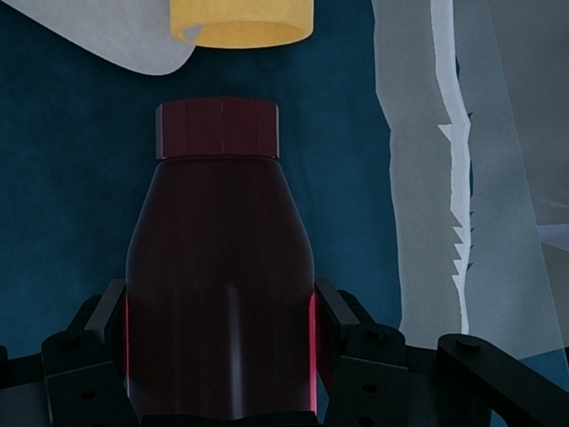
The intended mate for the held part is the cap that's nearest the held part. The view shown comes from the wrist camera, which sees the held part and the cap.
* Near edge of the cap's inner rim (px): (243, 20)
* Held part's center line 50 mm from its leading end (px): (219, 274)

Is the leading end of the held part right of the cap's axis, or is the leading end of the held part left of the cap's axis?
Left

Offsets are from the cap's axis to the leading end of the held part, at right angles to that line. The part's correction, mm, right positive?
7.4 mm
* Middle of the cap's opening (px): (241, 36)

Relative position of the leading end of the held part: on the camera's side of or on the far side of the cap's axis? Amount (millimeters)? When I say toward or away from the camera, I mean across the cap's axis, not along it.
Camera's side, 4.4 mm

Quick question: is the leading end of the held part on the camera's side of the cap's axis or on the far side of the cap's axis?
Camera's side
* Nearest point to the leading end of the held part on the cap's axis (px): (241, 109)

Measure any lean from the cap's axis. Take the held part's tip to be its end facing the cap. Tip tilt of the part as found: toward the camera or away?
As found, the tip is tilted 7° away from the camera.

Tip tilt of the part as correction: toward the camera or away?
As correction, the tip should be tilted 7° toward the camera.
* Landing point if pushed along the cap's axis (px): (216, 33)
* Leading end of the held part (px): (217, 109)
